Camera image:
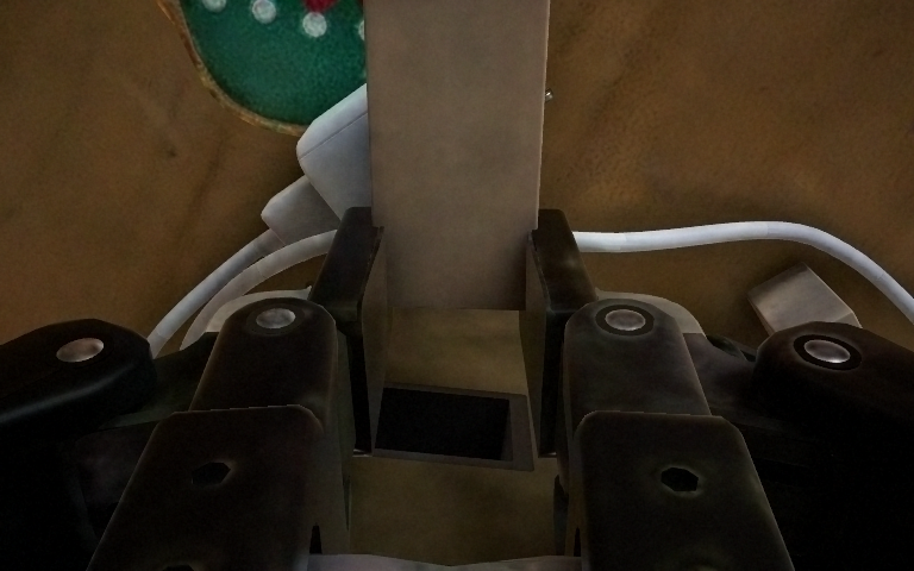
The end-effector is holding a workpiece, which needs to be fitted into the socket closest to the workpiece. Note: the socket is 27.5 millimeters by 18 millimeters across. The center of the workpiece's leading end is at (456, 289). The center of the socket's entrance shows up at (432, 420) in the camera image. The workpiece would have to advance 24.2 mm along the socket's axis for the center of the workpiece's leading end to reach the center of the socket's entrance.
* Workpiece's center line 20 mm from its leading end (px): (457, 169)
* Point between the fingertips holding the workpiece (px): (454, 264)
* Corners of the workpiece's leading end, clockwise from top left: (388, 269), (529, 273), (532, 312), (375, 307)
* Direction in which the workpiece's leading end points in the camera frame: [-0.01, 0.91, 0.42]
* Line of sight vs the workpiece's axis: 65°
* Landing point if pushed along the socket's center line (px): (442, 413)

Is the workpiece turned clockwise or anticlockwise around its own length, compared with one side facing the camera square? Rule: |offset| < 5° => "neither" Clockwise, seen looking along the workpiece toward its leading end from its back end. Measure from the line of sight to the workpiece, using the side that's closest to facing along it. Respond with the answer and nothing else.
neither

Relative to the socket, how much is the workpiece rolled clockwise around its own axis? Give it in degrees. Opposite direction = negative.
1

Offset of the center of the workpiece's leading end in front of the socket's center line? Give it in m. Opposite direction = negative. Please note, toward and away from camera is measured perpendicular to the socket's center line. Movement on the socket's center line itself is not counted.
-0.0026

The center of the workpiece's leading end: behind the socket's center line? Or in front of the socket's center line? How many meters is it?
0.0026 m behind

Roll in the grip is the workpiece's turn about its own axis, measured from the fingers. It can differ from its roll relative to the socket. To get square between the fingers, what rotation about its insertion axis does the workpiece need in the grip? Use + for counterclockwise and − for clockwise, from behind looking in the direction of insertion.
3°

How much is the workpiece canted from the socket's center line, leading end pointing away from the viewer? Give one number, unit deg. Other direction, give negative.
0

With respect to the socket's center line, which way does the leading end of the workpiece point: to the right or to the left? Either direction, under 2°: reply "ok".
Right

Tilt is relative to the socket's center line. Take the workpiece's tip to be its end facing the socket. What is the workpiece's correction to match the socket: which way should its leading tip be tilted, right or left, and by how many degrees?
Left, 5 degrees
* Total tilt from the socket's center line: 5°
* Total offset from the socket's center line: 0.0031 m
